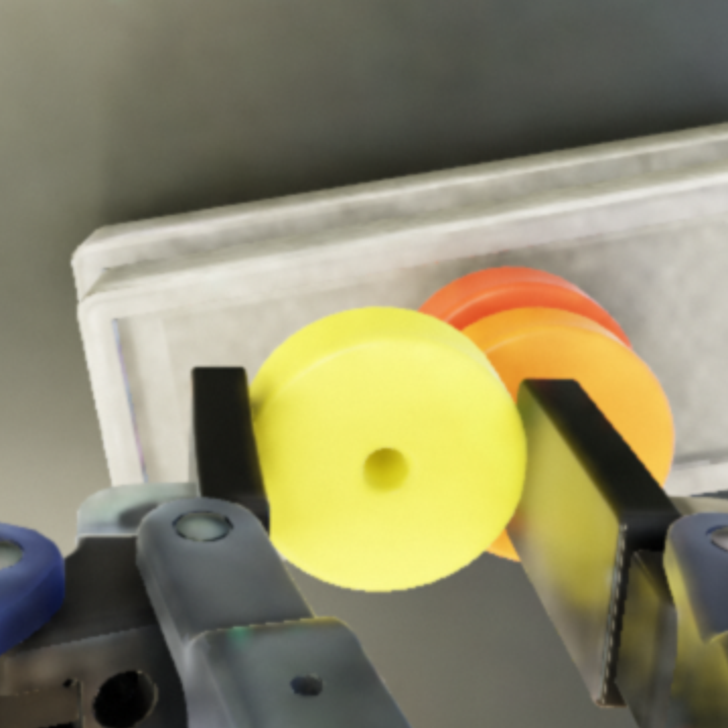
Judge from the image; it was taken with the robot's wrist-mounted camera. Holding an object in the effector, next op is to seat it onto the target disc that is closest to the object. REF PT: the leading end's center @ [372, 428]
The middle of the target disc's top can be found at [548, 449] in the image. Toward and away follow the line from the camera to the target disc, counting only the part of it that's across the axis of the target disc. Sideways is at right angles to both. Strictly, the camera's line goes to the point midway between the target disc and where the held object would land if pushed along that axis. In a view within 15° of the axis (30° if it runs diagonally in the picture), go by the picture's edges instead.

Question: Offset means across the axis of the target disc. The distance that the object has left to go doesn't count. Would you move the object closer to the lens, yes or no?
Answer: No
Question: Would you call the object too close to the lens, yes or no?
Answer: Yes
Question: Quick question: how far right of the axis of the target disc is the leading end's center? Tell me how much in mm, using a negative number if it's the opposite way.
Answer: -18.8
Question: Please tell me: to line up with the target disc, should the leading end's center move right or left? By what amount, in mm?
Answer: Right, 18.8 mm
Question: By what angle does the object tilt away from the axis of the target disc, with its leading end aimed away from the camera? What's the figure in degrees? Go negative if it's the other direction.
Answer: -6
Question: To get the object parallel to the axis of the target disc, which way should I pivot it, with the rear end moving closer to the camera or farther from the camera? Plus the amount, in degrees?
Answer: Closer, 6°
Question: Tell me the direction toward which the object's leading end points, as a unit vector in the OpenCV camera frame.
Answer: [0.01, -0.31, 0.95]
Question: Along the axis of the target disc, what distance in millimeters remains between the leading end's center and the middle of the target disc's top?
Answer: 9.6 mm
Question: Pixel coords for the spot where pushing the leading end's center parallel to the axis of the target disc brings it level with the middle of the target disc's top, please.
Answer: [362, 404]
